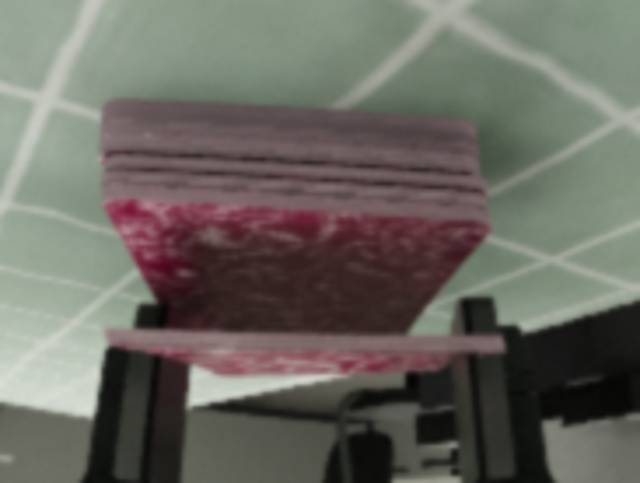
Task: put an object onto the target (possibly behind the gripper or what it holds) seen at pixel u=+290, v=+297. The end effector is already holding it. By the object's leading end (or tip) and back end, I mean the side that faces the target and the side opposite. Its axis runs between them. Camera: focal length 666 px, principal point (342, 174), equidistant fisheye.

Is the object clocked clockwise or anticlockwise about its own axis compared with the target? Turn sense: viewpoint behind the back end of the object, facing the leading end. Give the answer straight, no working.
anticlockwise
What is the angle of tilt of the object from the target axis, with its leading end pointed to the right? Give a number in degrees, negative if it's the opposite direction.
-1
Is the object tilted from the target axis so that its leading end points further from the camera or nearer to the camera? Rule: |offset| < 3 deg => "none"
nearer
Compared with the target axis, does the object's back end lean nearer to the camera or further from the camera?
further
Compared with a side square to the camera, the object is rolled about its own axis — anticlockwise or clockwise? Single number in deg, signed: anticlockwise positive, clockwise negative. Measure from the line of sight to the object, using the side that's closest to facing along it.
4
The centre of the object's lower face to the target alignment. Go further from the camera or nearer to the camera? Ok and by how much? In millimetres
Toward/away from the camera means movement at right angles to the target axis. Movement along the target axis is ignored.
Hard to tell from this view: probably between 9 mm nearer and 2 mm further. A closer look or another angle would help.
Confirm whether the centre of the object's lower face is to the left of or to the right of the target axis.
right
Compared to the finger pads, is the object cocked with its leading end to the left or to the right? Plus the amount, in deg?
Hard to tell from this view: somewhere between 6 deg left and 32 deg right. I'd look again from closer, or from another side.
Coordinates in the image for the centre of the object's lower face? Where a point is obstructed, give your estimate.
(316, 349)
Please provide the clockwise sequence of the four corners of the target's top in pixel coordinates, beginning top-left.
(92, 194), (501, 213), (397, 348), (175, 339)
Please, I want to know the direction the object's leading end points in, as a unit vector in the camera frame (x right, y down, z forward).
[-0.01, -0.94, 0.33]
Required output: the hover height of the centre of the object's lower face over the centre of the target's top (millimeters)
10 mm
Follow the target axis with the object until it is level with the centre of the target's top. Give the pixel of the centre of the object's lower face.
(316, 302)
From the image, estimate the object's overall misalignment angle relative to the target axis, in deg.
8 deg
